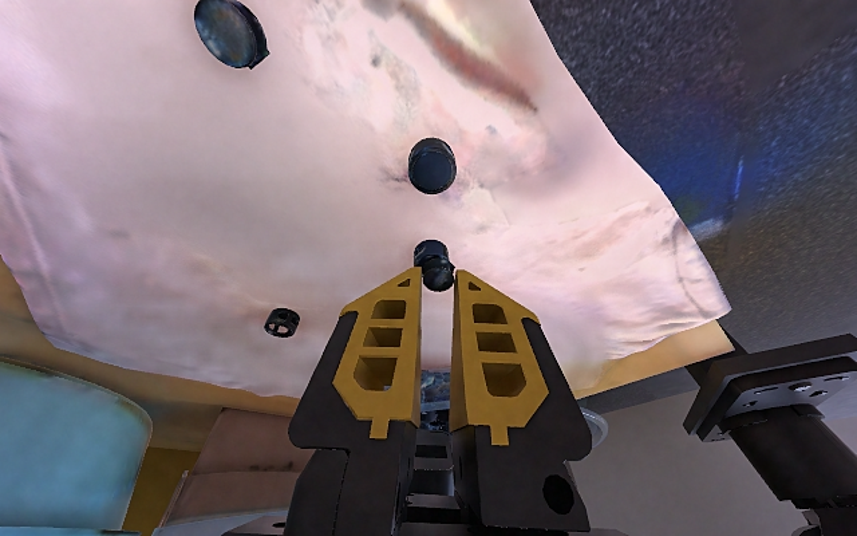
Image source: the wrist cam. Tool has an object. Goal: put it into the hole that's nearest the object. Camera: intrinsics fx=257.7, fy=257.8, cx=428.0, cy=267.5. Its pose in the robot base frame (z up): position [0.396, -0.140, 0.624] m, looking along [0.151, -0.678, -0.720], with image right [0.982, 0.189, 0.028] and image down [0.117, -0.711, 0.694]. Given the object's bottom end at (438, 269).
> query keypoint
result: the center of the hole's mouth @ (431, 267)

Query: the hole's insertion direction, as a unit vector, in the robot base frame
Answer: [0.00, 0.00, -1.00]
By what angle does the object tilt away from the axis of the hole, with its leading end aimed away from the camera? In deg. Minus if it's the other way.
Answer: +3.1
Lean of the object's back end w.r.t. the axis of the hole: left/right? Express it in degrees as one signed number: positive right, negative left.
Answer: -3.2
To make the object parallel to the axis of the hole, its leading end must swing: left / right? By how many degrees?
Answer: 3.2° left
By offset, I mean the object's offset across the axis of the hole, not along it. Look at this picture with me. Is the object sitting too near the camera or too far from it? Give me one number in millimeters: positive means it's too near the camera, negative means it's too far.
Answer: +1.4 mm
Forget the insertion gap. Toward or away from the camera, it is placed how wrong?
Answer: Too much toward the camera
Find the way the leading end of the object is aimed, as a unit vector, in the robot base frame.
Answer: [0.07, -0.04, -1.00]
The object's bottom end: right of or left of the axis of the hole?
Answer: Right
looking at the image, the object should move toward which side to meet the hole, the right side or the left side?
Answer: the left side
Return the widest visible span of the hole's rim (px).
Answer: 30
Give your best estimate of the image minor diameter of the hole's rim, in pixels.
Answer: 21
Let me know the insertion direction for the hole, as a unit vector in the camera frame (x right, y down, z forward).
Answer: [-0.03, -0.69, 0.72]
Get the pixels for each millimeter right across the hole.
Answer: 2.2
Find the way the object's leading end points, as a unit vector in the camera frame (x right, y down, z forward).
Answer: [0.03, -0.66, 0.75]
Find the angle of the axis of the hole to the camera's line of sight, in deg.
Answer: 43.8
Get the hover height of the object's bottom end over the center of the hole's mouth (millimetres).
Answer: 3.2
